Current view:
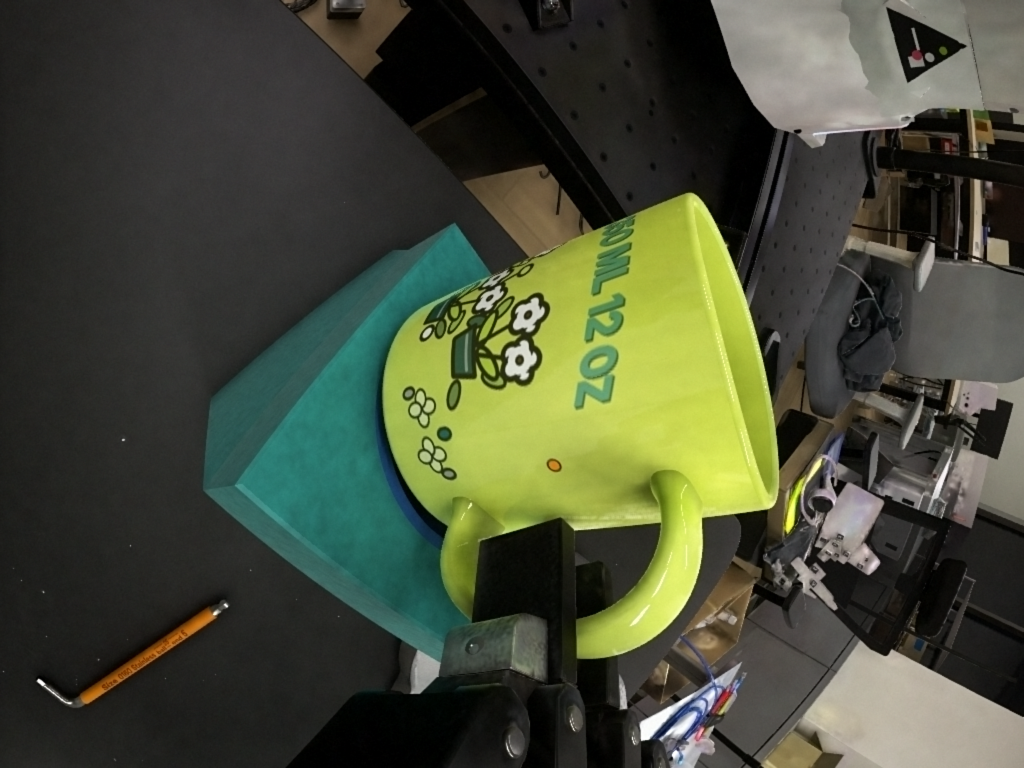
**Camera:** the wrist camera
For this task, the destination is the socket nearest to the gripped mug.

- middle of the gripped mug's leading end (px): [472, 415]
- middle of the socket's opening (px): [479, 432]
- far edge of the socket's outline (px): [541, 416]
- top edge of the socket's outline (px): [454, 320]
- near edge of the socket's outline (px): [390, 454]
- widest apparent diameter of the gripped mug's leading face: 234 px
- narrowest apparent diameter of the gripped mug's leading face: 152 px
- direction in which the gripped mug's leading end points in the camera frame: [-0.80, 0.23, 0.55]
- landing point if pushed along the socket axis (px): [462, 418]
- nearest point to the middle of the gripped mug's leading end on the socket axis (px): [488, 430]
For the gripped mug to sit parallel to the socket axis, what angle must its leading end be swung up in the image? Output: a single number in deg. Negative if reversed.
0
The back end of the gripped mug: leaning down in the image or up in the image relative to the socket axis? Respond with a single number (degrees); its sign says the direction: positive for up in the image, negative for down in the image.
0
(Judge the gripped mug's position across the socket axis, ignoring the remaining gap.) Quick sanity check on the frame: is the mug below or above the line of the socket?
Above
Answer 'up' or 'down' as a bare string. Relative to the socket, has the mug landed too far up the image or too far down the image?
up
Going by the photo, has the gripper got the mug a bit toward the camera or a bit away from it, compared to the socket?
A bit toward the camera, 7.4 mm.
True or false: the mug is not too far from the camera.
True
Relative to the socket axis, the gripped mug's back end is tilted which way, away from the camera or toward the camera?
away
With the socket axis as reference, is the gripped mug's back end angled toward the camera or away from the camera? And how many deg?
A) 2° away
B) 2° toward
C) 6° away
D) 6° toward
A
